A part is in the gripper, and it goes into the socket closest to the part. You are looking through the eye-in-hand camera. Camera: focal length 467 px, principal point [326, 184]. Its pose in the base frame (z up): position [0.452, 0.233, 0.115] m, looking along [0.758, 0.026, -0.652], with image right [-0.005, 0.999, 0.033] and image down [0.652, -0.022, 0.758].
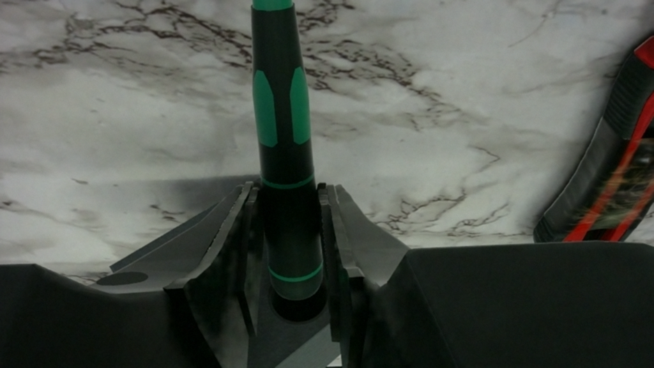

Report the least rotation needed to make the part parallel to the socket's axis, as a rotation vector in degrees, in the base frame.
[0, 14, -1]
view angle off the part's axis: 43°

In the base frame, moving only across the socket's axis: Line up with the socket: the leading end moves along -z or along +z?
+z
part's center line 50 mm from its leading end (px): [287, 167]
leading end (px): [297, 284]
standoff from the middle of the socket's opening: 2 mm

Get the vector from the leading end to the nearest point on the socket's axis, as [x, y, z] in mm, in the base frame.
[0.0, 0.6, 3.1]
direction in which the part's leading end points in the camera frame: [0.03, 0.82, 0.57]

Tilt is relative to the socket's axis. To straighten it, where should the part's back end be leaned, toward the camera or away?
It should be leaned toward the camera.

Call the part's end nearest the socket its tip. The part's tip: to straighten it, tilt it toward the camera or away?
Away, by 14°.
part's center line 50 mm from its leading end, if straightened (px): [289, 196]

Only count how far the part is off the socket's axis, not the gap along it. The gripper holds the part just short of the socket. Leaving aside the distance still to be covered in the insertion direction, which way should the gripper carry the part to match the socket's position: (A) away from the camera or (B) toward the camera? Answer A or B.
B

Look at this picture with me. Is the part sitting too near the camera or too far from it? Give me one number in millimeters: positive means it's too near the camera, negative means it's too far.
-3 mm
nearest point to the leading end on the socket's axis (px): [299, 292]
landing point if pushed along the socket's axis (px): [297, 287]
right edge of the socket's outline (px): [327, 291]
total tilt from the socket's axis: 14°
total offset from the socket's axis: 3 mm
